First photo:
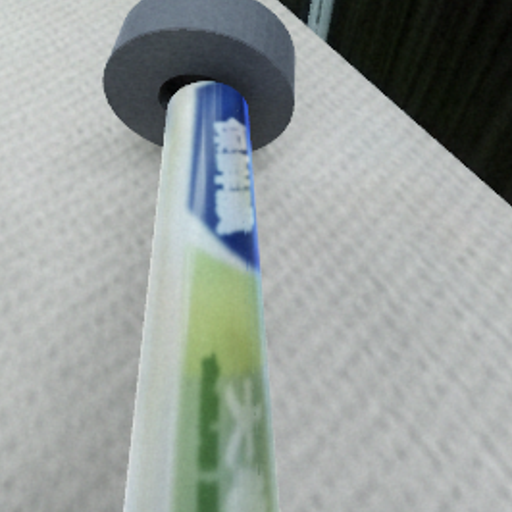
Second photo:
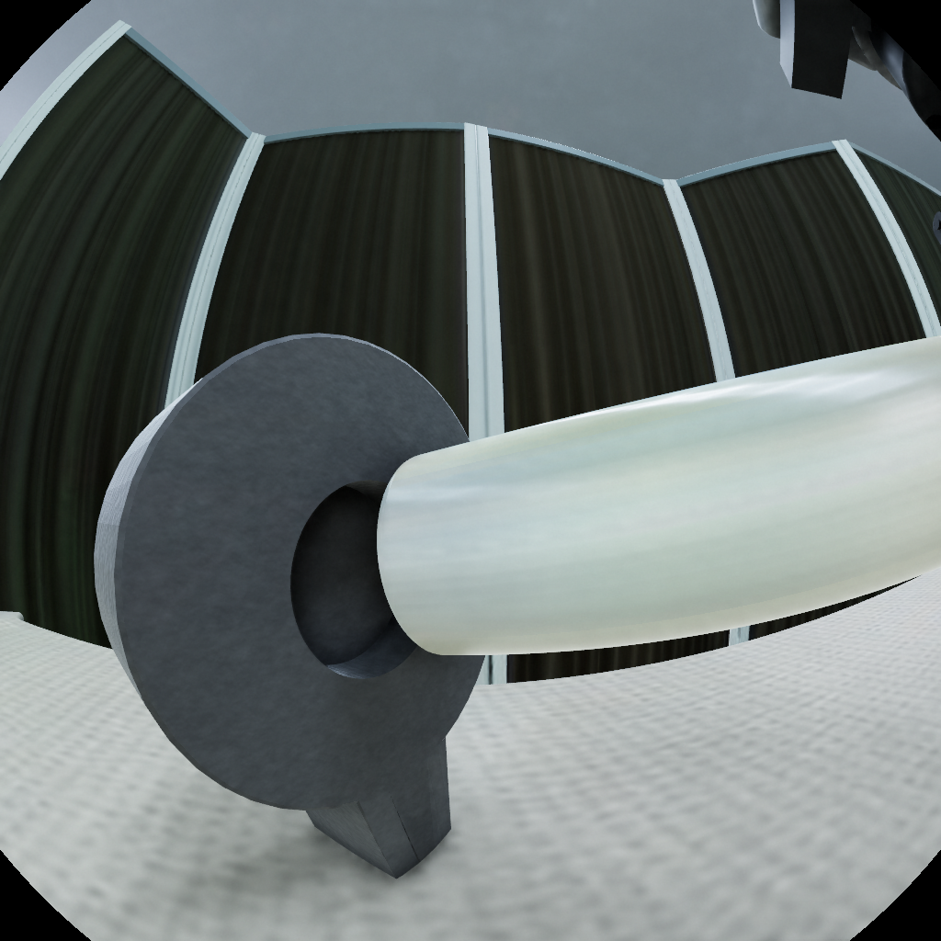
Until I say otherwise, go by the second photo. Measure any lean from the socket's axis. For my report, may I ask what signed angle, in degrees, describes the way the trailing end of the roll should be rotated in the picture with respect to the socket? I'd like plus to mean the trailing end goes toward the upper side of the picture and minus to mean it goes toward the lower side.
-8°

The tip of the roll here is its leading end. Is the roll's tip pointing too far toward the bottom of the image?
Yes

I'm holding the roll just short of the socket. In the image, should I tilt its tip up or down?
Up

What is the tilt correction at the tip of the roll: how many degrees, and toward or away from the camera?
7° away from the camera

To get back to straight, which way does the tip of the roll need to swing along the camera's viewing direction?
Away from the camera

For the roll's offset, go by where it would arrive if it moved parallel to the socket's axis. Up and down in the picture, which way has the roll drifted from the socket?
Up

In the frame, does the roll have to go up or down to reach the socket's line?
It has to go down in the frame.

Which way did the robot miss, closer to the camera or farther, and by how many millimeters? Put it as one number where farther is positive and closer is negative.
+6.2 mm
